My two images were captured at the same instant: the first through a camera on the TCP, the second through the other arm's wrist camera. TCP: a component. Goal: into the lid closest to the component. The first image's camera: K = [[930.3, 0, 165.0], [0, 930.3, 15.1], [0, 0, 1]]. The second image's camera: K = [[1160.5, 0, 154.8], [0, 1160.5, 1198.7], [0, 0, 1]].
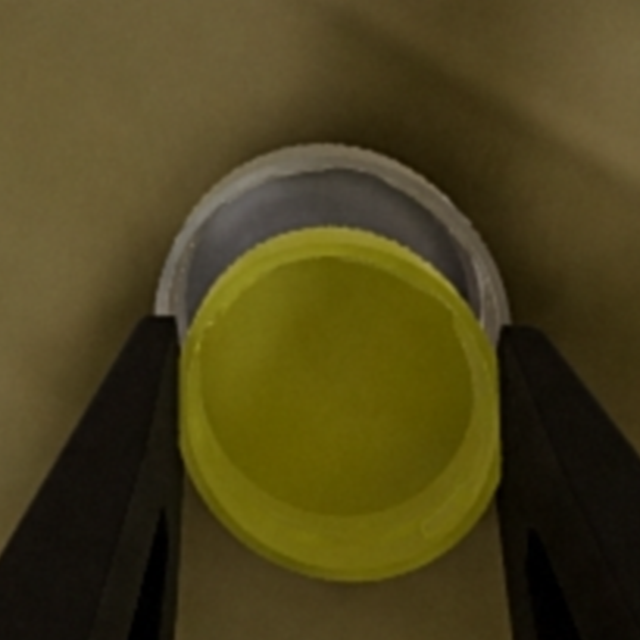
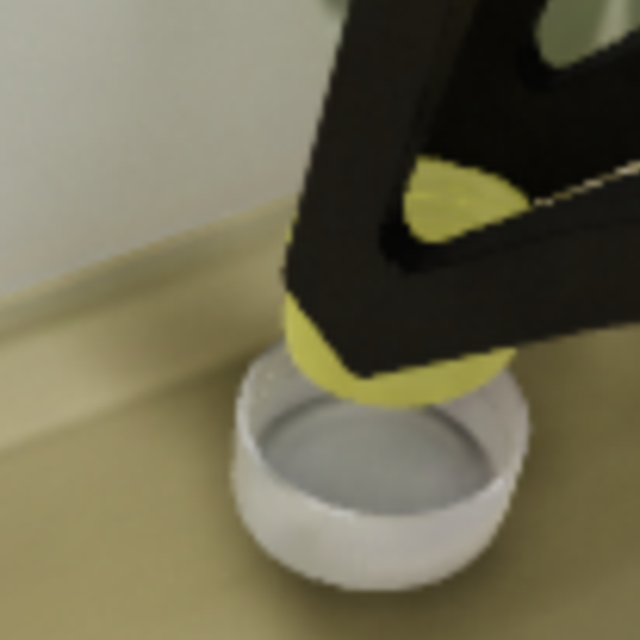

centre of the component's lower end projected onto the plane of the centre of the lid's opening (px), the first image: (328, 334)
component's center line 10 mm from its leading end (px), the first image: (337, 407)
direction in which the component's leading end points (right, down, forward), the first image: [0.14, 0.06, 0.99]
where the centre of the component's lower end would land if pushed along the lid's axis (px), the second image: (384, 414)
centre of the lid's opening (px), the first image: (328, 332)
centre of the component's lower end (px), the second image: (401, 330)
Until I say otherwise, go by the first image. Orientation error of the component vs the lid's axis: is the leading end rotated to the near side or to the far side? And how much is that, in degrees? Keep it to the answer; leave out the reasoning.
far side, 4.0°
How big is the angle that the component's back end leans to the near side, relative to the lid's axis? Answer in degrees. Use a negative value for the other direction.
4.0
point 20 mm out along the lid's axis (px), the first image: (339, 407)
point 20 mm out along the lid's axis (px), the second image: (414, 252)
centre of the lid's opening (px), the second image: (383, 413)
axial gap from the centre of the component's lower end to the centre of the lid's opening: 11 mm
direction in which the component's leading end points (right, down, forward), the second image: [0.07, 0.35, 0.93]
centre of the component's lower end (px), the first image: (333, 372)
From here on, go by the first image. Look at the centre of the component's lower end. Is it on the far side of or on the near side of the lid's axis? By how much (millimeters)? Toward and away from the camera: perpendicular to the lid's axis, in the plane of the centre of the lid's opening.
0 mm
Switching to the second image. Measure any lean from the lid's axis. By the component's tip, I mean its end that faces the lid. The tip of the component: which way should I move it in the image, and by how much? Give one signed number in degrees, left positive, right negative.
4.0°
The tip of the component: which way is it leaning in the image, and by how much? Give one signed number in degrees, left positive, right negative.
-4.0°
